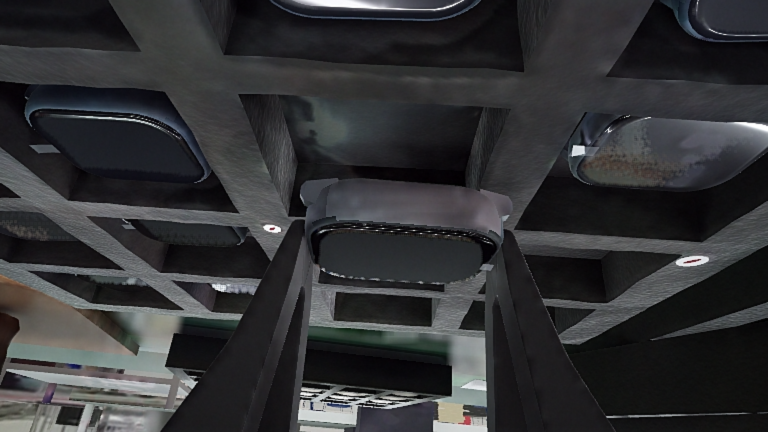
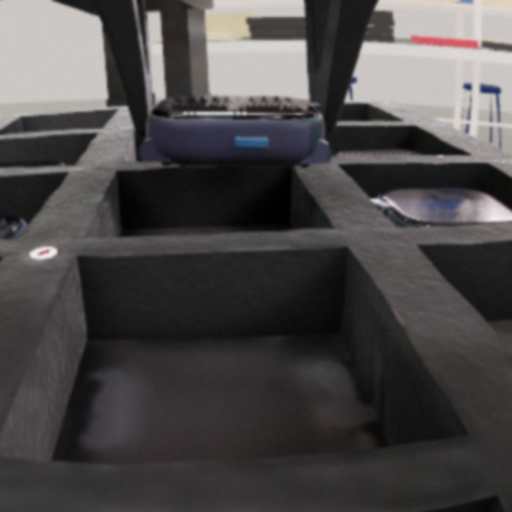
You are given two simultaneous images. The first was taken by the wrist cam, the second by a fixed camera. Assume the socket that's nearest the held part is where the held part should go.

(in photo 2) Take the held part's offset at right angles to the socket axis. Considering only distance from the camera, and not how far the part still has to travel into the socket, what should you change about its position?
Move it closer to the camera

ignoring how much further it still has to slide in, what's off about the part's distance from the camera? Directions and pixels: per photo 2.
it's too far

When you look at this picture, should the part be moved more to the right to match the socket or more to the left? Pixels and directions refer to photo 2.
left

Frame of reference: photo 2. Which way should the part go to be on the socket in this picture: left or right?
left
